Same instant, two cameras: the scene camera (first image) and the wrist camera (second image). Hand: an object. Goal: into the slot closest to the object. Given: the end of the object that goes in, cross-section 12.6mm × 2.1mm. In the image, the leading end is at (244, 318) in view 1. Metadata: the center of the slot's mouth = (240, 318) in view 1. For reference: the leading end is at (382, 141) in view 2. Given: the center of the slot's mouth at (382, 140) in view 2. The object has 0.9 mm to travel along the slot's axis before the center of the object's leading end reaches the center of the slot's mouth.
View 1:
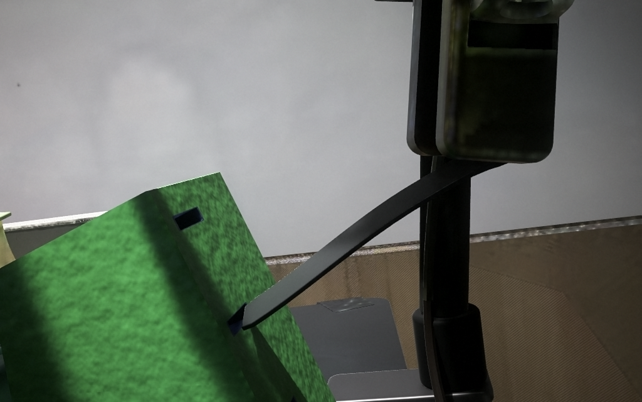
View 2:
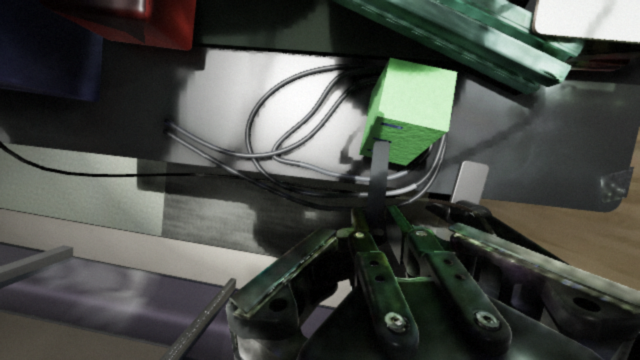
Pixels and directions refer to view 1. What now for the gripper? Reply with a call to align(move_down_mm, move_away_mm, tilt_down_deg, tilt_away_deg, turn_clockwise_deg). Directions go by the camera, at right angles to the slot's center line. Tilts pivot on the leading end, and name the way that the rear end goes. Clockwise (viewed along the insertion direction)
align(-0.4, -0.3, 9, -2, 14)
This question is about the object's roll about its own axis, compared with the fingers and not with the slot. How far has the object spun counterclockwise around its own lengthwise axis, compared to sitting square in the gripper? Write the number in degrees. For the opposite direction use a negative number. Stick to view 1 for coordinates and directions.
10.5
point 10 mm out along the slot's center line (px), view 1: (276, 301)
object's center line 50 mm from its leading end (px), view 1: (420, 199)
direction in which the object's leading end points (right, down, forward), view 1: [-0.81, 0.56, 0.14]
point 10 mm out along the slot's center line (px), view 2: (379, 151)
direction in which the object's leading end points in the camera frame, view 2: [0.17, -0.92, 0.36]
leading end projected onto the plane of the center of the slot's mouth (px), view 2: (382, 140)
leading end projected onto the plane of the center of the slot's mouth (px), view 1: (241, 320)
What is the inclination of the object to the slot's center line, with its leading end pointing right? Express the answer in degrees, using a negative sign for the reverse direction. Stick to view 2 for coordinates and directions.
-5.3
